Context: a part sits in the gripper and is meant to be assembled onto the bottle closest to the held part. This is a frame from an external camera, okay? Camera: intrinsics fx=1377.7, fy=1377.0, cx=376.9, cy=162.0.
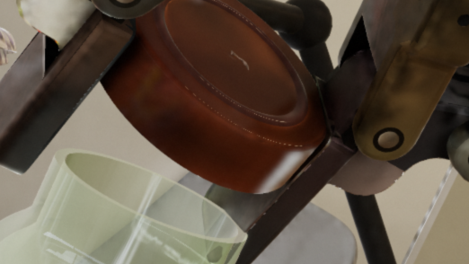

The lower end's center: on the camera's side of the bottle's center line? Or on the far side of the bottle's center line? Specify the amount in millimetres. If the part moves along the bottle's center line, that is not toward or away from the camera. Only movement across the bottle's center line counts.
far side, 0.3 mm

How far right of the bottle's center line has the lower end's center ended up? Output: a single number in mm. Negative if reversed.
-0.4

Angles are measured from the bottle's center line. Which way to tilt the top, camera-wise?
Away from the camera.

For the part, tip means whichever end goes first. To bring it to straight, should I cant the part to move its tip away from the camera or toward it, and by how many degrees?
Tip toward the camera, 20°

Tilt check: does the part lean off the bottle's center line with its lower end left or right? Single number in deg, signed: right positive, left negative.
-14
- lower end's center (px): (193, 100)
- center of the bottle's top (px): (152, 194)
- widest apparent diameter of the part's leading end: 249 px
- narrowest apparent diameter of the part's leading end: 113 px
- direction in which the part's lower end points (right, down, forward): [-0.63, 0.66, 0.41]
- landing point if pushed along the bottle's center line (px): (150, 193)
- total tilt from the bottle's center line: 24°
